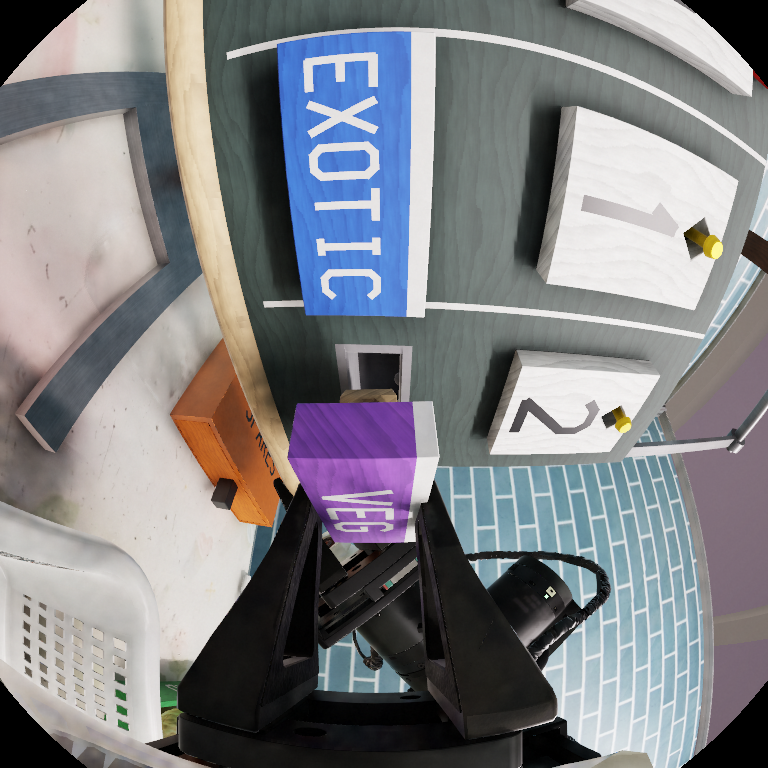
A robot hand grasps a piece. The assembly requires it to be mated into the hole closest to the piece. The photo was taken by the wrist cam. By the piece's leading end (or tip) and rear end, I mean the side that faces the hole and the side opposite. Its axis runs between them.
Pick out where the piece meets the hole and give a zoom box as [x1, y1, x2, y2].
[260, 260, 540, 540]
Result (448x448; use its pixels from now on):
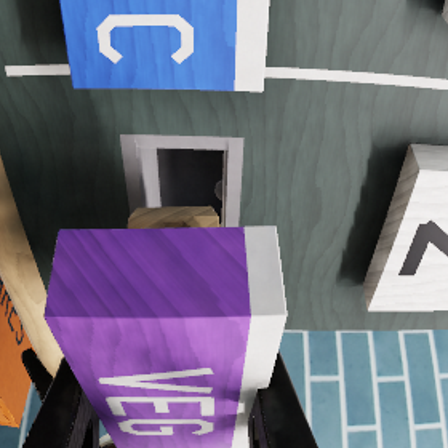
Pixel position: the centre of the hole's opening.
(184, 214)
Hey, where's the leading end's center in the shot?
(178, 258)
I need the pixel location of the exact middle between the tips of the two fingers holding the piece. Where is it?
(175, 362)
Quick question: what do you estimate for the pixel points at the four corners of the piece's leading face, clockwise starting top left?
(134, 205), (213, 203), (212, 299), (150, 300)
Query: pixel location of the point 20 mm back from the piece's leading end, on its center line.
(177, 335)
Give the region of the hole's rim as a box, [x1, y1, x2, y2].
[138, 148, 226, 268]
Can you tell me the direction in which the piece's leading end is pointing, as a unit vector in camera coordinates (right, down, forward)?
[-0.01, -0.75, 0.66]
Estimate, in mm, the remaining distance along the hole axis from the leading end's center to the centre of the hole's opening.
16 mm
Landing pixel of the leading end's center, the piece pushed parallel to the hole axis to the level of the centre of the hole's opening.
(183, 209)
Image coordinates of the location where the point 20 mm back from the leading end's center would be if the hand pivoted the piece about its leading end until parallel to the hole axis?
(169, 331)
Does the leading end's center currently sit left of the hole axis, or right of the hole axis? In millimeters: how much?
0 mm
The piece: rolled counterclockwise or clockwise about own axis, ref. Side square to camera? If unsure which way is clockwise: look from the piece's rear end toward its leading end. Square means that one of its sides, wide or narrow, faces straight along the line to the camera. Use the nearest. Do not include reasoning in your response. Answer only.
Counterclockwise
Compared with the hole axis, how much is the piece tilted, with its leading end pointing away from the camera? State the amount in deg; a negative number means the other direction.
-5
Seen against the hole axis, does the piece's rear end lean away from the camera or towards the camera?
Away
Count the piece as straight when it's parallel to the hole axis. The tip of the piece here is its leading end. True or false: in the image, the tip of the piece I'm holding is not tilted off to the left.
False
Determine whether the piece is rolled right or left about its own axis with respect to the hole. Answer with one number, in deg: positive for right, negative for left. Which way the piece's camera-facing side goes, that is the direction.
0
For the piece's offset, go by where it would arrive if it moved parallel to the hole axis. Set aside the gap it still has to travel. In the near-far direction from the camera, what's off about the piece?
It's too near the camera.
